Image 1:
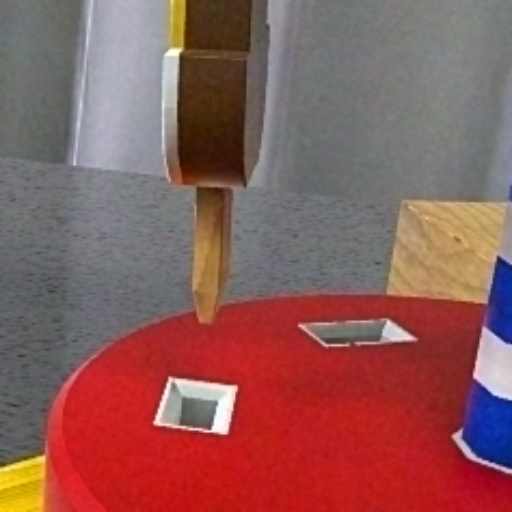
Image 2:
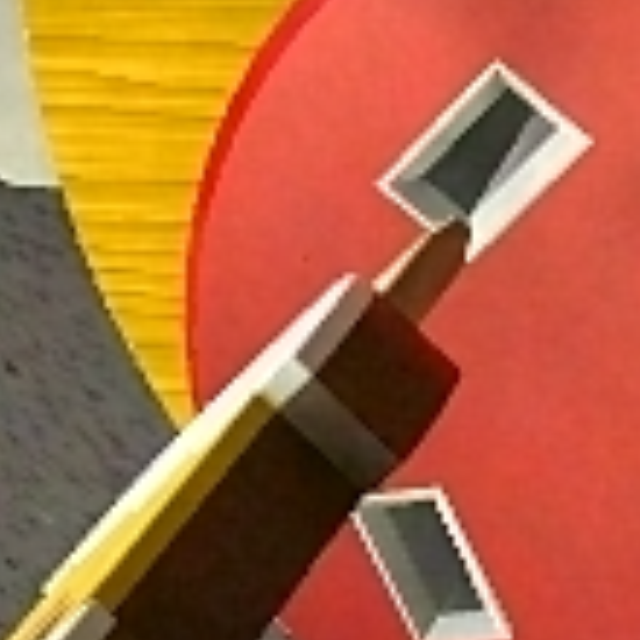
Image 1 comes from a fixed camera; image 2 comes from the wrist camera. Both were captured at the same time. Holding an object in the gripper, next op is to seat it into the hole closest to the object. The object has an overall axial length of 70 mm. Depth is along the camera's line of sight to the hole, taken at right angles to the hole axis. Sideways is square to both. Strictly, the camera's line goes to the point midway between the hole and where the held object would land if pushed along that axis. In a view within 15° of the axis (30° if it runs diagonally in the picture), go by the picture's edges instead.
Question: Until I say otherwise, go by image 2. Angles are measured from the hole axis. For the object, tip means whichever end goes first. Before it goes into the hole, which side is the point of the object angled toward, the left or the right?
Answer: It's angled toward the right.
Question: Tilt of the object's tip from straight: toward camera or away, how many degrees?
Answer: Away, 2°
